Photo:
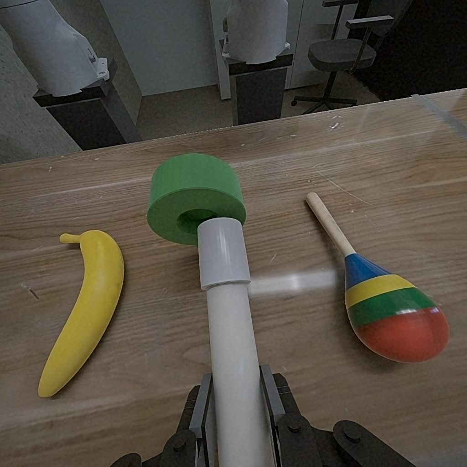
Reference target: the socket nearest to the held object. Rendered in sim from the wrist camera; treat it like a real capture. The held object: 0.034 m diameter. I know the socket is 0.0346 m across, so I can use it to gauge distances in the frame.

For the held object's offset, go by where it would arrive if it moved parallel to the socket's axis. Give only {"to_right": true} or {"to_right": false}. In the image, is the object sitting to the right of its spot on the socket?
{"to_right": true}
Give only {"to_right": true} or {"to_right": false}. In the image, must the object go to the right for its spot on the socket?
{"to_right": false}
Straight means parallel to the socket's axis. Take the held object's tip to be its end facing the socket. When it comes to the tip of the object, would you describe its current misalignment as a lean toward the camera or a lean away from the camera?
Toward
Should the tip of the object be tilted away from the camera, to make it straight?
Yes
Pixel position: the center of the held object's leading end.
[219, 227]
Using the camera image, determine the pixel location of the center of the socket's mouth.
[199, 222]
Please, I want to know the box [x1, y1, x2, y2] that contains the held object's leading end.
[197, 217, 241, 236]
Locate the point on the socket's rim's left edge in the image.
[176, 224]
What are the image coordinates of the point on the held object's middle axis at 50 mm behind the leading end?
[227, 295]
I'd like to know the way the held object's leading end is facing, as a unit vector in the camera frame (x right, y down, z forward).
[-0.13, -0.91, 0.40]
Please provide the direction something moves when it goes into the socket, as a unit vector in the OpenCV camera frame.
[-0.15, -0.85, 0.51]
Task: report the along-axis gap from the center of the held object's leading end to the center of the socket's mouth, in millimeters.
7 mm
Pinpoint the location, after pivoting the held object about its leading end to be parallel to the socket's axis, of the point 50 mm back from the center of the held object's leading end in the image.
[228, 293]
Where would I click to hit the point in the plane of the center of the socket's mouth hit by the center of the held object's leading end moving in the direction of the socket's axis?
[218, 220]
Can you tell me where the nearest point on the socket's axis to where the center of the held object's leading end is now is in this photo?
[199, 230]
